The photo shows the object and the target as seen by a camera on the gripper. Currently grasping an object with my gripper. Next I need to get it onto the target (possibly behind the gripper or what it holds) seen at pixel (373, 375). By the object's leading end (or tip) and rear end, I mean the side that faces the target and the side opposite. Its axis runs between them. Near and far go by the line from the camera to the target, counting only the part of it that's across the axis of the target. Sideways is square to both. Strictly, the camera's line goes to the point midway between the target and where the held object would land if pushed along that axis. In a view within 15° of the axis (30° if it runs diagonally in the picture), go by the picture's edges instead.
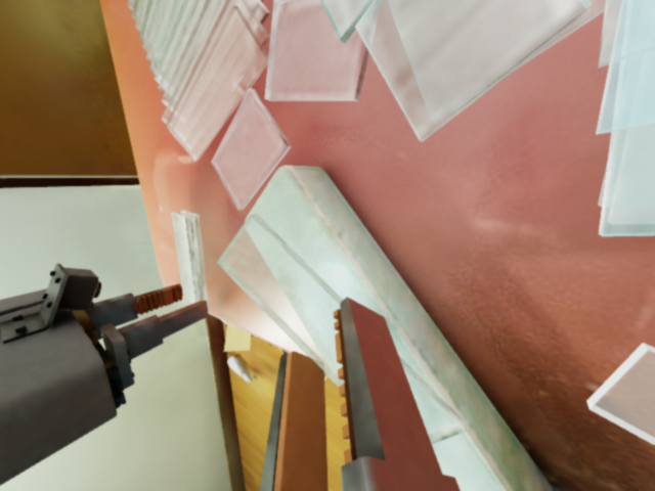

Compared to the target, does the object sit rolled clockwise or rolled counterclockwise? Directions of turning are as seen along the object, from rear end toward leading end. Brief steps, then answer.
Across its leading end, its midline runs from [238, 237] to [432, 433]
Matched to the target, that would run from [245, 229] to [421, 437]
So it's rolled about 6° counterclockwise
So: counterclockwise
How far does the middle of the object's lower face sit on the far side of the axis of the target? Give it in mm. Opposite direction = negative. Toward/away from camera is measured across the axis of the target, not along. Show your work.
Leading end at [333, 332], target at [373, 375]
Gap along the axis ≈ 16.1 mm
Pushed straight on, it lands at [356, 313]
Its miss has a component of 31.3 px to the near side
Scale that way ≈ 1.77 px/mm
Offset = 31.3 / 1.77 = 17.7 mm
So: -17.7
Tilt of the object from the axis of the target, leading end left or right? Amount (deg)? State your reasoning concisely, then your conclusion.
Leading end at [333, 332]
10 mm back along its center line: [323, 351]
If it were straight, that would be at [315, 348]
The difference has a component of 8.5 px right
At about 3.21 px/mm, that's 8.5 / 3.21 = 2.6 mm
Its rear end leans asin(2.6 / 10) = 15° that way, so its leading end points left
So: left, 15 degrees
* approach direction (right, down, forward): [0.59, -0.22, 0.77]
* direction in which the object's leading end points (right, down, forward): [0.32, -0.27, 0.91]
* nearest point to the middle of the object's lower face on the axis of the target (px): [353, 403]
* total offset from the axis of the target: 27.4 mm
